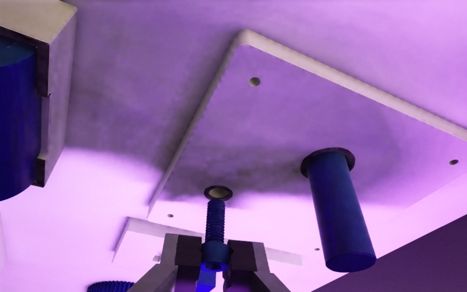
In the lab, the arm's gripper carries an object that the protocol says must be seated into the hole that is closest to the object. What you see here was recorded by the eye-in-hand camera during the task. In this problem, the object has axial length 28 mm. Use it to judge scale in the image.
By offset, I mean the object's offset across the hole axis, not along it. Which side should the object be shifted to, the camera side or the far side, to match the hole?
The camera side, 1.5 mm.
